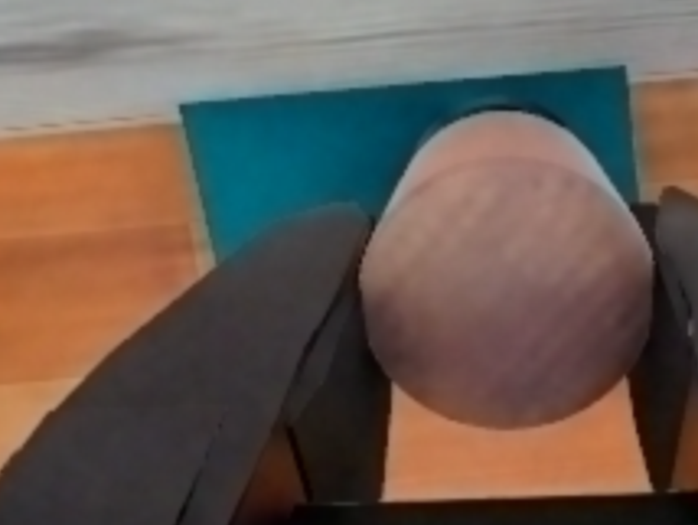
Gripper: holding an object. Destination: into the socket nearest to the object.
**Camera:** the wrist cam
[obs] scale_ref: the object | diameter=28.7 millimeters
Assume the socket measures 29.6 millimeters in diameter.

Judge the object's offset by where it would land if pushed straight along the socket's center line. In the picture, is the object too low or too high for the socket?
It's too low in the picture.
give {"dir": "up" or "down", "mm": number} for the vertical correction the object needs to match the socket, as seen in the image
{"dir": "up", "mm": 2.9}
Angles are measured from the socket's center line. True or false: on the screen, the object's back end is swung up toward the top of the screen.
False
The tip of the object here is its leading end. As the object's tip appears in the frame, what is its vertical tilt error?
Tip tilted up
